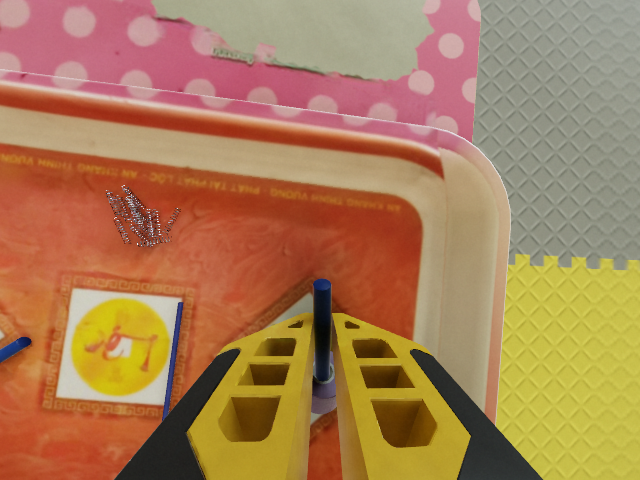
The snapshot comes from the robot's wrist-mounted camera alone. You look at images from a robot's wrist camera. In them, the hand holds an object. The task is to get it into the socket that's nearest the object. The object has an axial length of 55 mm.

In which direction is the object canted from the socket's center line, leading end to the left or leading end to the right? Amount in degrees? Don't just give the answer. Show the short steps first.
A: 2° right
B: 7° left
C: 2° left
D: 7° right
Leading end at [322, 374]
50 mm back along its center line: [322, 293]
If it were straight, that would be at [340, 294]
The difference has a component of 17.7 px to the left
At about 2.76 px/mm, that's 17.7 / 2.76 = 6.4 mm
Its tail end leans asin(6.4 / 50) = 7° that way, so its leading end points to the right
Answer: D

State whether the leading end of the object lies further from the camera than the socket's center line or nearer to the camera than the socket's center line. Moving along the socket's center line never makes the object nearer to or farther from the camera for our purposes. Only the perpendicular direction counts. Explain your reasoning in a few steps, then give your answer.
Leading end at [322, 374], socket at [322, 370]
Gap along the axis ≈ 1.6 mm
Pushed straight in, it lands at [322, 375]
Its miss has a component of 5.1 px nearer to the camera
Scale that way ≈ 2.06 px/mm
Offset = 5.1 / 2.06 = 2.5 mm
Answer: Nearer

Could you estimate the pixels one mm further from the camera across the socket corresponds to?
2.0

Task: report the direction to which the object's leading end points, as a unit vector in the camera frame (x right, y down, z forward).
[0.01, 0.88, 0.48]

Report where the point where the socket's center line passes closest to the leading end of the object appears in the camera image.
[323, 368]

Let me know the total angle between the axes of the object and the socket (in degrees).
8°
